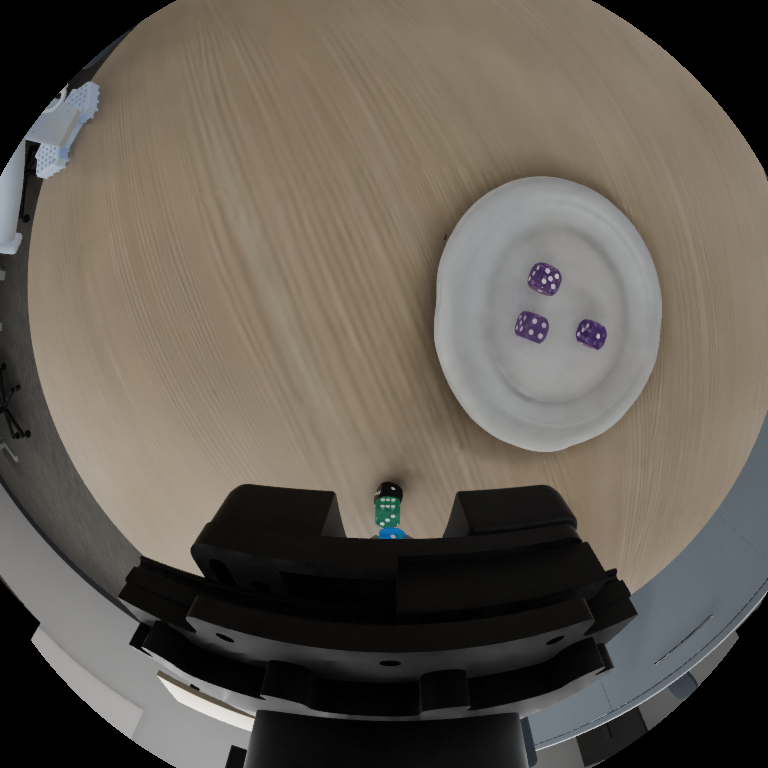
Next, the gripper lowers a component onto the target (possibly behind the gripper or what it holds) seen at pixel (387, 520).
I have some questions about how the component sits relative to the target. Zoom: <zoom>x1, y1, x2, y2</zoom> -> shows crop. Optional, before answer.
<zoom>330, 490, 430, 590</zoom>
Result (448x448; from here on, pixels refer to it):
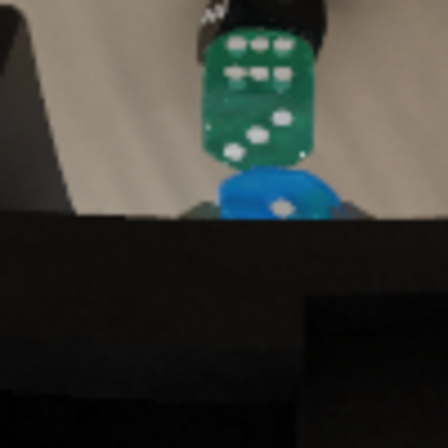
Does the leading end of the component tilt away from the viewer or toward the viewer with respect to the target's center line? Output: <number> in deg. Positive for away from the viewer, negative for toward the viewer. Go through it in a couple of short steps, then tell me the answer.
If it were straight, the component would be seen about 44° from end-on
It's seen about 50° from end-on
Its tail end leans 50 - 44 = 6° away from the viewer, so its leading end points toward the viewer
Answer: -6
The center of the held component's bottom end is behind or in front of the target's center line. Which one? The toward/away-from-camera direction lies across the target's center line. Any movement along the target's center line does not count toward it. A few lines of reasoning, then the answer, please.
Leading end at [272, 200], target at [258, 135]
Gap along the axis ≈ 9.1 mm
Pushed straight on, it lands at [273, 150]
Its miss has a component of 15.0 px away from the viewer
Scale that way ≈ 5.79 px/mm
Offset = 15.0 / 5.79 = 2.6 mm
Answer: Behind
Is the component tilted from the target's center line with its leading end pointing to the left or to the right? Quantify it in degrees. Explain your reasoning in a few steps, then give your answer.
Leading end at [272, 200]
10 mm back along its center line: [272, 264]
If it were straight, that would be at [272, 259]
The difference has a component of 0.1 px to the right
At about 8.83 px/mm, that's 0.1 / 8.83 = 0.0 mm
Its tail end leans asin(0.0 / 10) = 0° that way
Answer: 0°
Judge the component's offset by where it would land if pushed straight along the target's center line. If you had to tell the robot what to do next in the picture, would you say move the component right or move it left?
I'd say move it left.
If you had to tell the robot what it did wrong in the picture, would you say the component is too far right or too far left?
I'd say it's too far right.
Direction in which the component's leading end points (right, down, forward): [0.02, -0.37, 0.93]
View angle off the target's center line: 42°
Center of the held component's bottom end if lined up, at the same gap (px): [257, 184]
